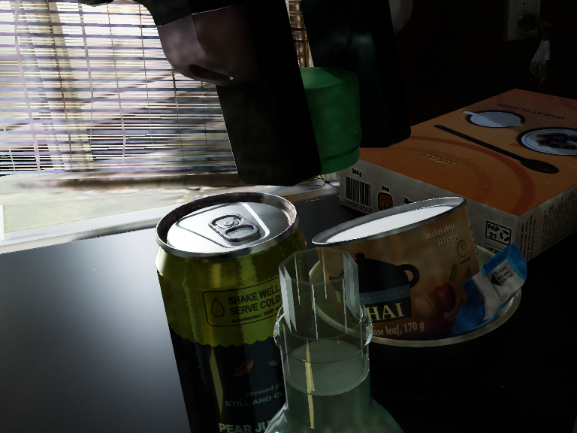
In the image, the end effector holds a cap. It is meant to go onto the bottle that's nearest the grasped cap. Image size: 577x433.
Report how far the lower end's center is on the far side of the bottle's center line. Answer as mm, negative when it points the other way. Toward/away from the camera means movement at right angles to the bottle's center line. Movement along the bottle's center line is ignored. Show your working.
Lower end at [310, 157], bottle at [317, 265]
Gap along the axis ≈ 26.9 mm
Pushed straight on, it lands at [317, 254]
Its miss has a component of 11.1 px farther from the camera
Scale that way ≈ 1.87 px/mm
Offset = 11.1 / 1.87 = 5.9 mm
=> 5.9
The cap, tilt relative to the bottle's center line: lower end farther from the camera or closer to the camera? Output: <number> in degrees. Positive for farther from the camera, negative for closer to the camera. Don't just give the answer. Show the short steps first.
Lower end at [310, 157]
10 mm back along its center line: [307, 118]
If it were straight, that would be at [306, 118]
The difference has a component of 0.2 px closer to the camera
At about 1.13 px/mm, that's 0.2 / 1.13 = 0.2 mm
Its tail end leans asin(0.2 / 10) = 1° that way, so its lower end points farther from the camera
=> 1
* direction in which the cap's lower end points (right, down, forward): [0.08, 0.90, 0.43]
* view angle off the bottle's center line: 61°
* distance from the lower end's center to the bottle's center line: 6.0 mm
